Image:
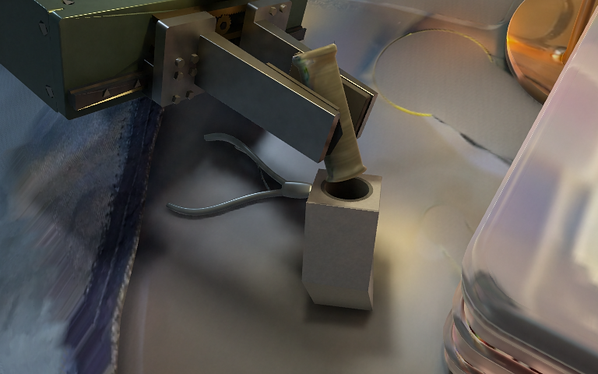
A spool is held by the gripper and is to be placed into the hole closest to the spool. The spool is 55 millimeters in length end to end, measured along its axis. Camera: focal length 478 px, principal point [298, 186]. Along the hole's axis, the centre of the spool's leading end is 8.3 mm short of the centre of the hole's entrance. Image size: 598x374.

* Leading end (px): [346, 173]
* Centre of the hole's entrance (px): [346, 187]
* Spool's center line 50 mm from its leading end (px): [314, 62]
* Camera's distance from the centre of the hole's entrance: 22.0 cm
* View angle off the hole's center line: 62°
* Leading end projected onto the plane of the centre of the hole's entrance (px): [344, 190]
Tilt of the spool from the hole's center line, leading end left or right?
Right
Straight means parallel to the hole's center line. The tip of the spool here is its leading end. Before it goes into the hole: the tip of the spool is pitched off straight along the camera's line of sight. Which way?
Toward the lens
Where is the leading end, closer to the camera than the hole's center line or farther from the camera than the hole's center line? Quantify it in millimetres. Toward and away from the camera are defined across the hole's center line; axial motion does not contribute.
Closer, 3 mm
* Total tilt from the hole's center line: 23°
